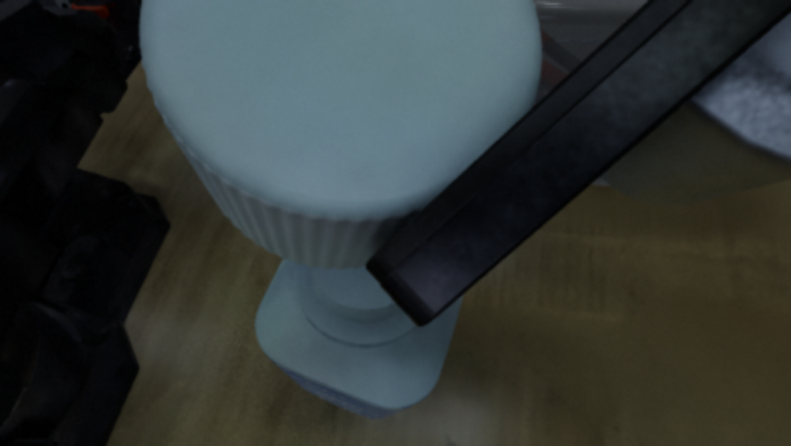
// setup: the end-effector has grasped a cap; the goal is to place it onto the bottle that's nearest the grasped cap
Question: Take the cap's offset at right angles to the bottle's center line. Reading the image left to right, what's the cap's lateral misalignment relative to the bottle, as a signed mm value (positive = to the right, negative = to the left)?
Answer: -5.4 mm

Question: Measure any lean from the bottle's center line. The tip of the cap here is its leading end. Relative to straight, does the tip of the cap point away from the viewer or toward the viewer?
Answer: away

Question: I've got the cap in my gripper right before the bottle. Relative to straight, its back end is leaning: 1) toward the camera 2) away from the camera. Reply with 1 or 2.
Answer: 1

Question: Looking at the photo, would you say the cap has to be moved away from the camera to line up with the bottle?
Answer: No

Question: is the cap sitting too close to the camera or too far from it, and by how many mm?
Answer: too far from the camera, 1.6 mm
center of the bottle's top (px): (365, 254)
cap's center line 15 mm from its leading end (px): (344, 63)
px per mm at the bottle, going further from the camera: 3.7
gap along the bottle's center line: 33.8 mm
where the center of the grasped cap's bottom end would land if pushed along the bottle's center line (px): (342, 248)
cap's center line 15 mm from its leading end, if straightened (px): (329, 38)
